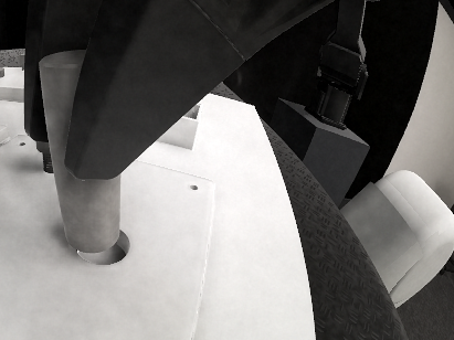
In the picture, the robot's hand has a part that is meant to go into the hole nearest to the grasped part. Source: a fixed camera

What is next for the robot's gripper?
Swing the part's rear end 4 degrees to the right and 3 degrees away from the viewer, pivoting on its lower end. Shift the part 3.1 mm to the right and 1.8 mm away from the viewer. Then slide it straight in.

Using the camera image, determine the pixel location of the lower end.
(92, 232)

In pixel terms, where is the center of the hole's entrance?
(102, 243)

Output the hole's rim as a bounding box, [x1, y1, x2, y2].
[75, 224, 129, 264]

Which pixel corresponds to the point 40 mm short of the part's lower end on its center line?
(83, 100)

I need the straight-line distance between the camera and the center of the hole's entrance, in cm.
8.4 cm

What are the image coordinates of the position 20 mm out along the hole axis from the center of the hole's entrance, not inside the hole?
(104, 192)

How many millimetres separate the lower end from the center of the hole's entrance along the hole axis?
6.6 mm

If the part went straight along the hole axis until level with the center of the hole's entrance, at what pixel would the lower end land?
(92, 247)
